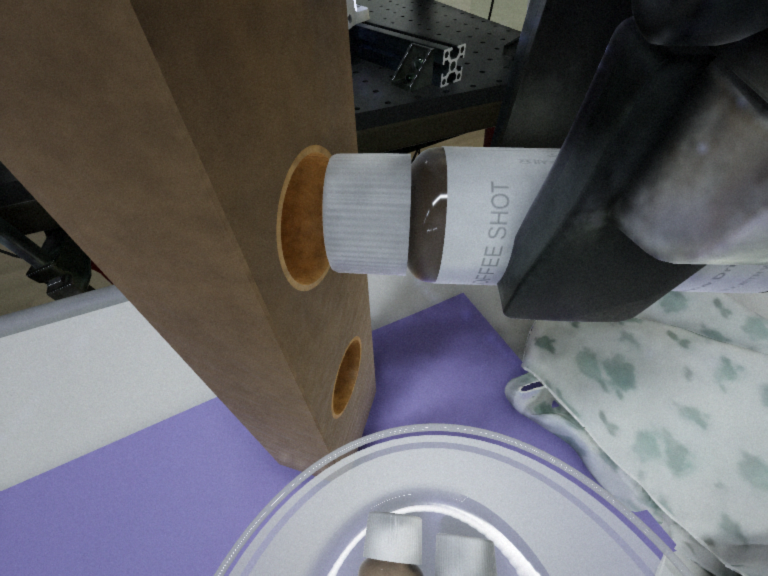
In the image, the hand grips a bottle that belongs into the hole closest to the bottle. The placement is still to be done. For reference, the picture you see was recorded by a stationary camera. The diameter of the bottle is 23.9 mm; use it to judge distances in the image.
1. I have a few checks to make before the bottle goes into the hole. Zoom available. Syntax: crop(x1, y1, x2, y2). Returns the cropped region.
crop(190, 0, 540, 350)
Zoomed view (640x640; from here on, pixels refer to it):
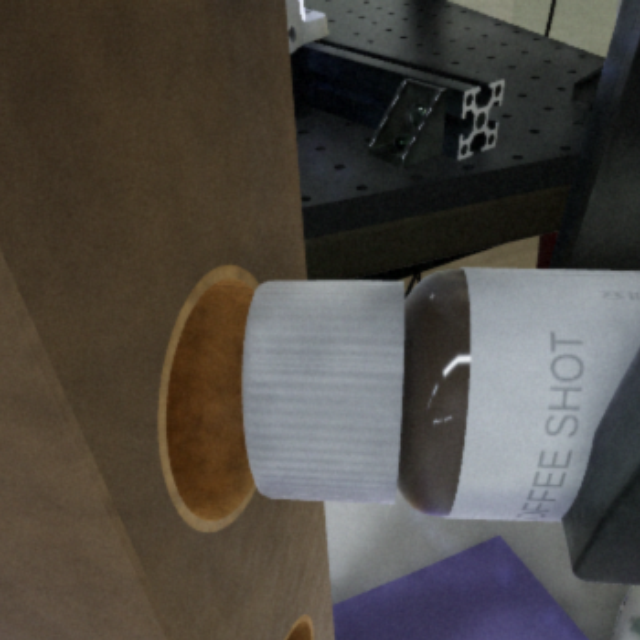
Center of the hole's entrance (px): (231,405)
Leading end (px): (263,393)
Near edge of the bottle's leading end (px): (239,384)
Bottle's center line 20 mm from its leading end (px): (462,399)
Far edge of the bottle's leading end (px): (280,400)
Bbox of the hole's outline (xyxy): [165, 279, 276, 521]
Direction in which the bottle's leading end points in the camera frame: [-1.00, -0.03, 0.03]
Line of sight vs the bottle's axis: 79.1°
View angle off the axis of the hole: 64.6°
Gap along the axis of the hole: 4.1 mm
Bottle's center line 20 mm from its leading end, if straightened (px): (461,423)
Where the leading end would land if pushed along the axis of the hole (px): (226,388)

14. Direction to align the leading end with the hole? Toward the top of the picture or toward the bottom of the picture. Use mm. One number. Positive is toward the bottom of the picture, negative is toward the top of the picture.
1.7

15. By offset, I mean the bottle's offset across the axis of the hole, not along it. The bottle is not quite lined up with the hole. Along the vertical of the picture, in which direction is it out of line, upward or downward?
Upward

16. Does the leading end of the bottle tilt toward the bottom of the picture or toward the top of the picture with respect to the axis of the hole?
Down

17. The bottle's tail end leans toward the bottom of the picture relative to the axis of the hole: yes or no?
No

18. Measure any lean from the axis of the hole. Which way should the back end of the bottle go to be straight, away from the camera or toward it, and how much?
Toward the camera, 11.5 degrees.

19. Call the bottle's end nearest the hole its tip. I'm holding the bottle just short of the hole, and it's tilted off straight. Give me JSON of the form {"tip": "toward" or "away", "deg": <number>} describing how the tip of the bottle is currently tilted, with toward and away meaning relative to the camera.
{"tip": "toward", "deg": 11.5}
